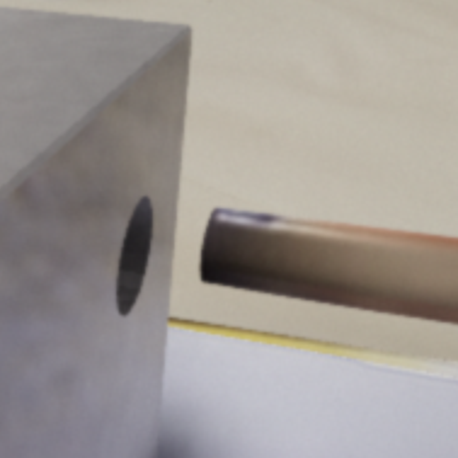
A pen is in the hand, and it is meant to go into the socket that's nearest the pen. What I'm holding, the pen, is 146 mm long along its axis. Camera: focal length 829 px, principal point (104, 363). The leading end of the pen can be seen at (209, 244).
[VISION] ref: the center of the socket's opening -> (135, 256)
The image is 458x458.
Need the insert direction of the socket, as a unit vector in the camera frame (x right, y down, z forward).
[-0.95, -0.19, 0.24]
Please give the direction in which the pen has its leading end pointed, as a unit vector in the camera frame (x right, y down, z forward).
[-0.94, -0.18, 0.27]
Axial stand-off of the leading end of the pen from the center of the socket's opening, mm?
7.8 mm
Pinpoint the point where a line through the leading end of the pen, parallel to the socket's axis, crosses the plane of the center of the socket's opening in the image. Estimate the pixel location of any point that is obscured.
(144, 234)
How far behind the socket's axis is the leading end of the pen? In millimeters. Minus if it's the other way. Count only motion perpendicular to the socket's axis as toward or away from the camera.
2.9
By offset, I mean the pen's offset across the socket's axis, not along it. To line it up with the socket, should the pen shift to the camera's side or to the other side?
the camera's side
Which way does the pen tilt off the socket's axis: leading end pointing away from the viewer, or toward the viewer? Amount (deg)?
Away, 2 deg
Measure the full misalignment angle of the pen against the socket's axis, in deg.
2 deg
